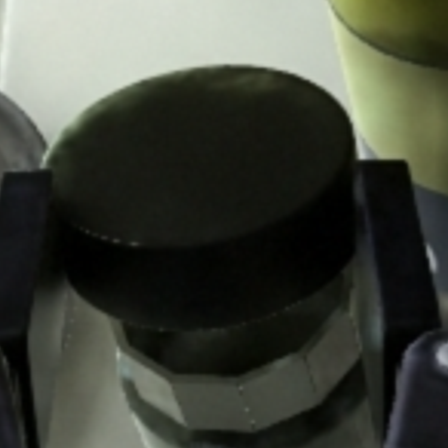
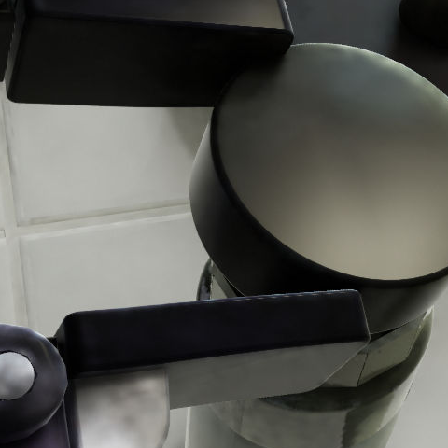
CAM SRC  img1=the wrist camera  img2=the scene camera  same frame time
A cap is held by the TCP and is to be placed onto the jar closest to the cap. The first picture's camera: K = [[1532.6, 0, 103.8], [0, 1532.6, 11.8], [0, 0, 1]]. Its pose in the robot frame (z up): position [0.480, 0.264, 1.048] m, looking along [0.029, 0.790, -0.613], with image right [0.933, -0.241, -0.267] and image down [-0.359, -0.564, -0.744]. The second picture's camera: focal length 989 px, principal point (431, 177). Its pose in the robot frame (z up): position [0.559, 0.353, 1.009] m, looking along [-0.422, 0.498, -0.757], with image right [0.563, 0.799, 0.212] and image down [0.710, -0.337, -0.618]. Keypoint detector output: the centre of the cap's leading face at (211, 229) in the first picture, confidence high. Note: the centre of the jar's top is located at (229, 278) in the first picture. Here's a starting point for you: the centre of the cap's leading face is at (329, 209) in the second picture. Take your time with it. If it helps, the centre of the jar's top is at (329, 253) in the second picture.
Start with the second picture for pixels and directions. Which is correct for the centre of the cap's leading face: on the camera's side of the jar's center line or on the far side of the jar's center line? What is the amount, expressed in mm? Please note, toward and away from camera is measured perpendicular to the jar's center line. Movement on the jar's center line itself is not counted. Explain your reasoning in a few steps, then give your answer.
The second picture: lower end at (329, 209), jar at (329, 253)
The first picture: lower end at (211, 229), jar at (229, 278)
Let g be the gap along the axis, d the offset away from the second picture's camera, and s the offset to the right in the second picture
s ≈ -1.5 mm
In the second picture it looks 6.6 mm out along the axis: 0.57 g + 0.82 d + 0.01 s = 6.6
In the first picture it looks -0.1 mm across the axis (right is positive): -0.78 d + 0.62 s = -0.1
Solving: g = 13.1 mm, d = -1.1 mm
=> 1.1 mm to the camera's side
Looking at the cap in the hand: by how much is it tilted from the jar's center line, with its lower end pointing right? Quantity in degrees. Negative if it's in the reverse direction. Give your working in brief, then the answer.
Lower end at (329, 209)
10 mm back along its center line: (351, 170)
If it were straight, that would be at (338, 168)
The difference has a component of 12.4 px right
At about 6.85 px/mm, that's 12.4 / 6.85 = 1.8 mm
Its top leans asin(1.8 / 10) = 10° that way, so its lower end points left
=> -10
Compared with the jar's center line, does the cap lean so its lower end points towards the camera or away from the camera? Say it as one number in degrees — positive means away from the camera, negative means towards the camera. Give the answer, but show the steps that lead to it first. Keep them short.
If it were straight, the cap would be seen about 37° from end-on
It's seen about 40° from end-on
Its top leans 40 - 37 = 3° away from the camera, so its lower end points towards the camera
=> -3
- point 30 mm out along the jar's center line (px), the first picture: (181, 138)
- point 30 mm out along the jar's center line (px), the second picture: (357, 134)
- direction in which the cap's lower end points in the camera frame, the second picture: [-0.39, 0.59, 0.71]
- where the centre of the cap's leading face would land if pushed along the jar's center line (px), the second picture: (319, 256)
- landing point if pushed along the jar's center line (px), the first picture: (231, 287)
